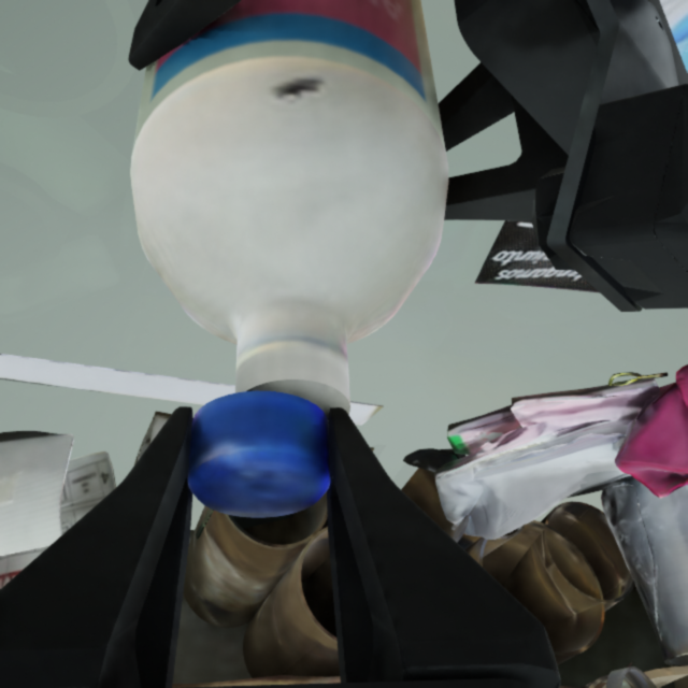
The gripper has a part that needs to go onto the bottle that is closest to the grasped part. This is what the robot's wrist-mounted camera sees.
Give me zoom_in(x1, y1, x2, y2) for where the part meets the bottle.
zoom_in(80, 320, 400, 640)
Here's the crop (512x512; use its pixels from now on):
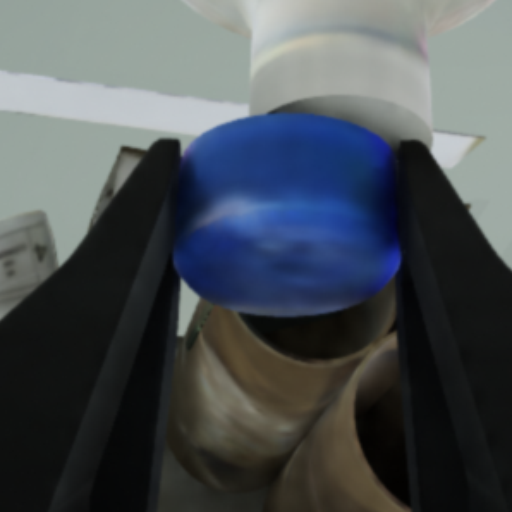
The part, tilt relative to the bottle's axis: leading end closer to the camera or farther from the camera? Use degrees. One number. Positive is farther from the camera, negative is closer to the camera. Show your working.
If it were straight, the part would be seen about 61° from end-on
It's seen about 61° from end-on
Its tail end leans 61 - 61 = 0°
Answer: 0
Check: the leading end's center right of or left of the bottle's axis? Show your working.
Leading end at [290, 169], bottle at [340, 144]
Gap along the axis ≈ 2.1 mm
Pushed straight on, it lands at [290, 155]
Its miss has a component of 50.3 px left
Scale that way ≈ 7.65 px/mm
Offset = 50.3 / 7.65 = 6.6 mm
Answer: left
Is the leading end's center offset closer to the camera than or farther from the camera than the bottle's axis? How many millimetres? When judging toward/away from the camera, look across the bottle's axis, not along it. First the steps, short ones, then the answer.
Leading end at [290, 169], bottle at [340, 144]
Gap along the axis ≈ 2.1 mm
Pushed straight on, it lands at [290, 155]
Its miss has a component of 11.0 px farther from the camera
Scale that way ≈ 3.79 px/mm
Offset = 11.0 / 3.79 = 2.9 mm
Answer: 2.9 mm farther
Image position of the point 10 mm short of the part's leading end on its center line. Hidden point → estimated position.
[288, 238]
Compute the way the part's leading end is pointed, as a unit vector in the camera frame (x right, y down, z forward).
[-0.04, -0.82, 0.57]
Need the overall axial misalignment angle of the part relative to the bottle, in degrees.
0
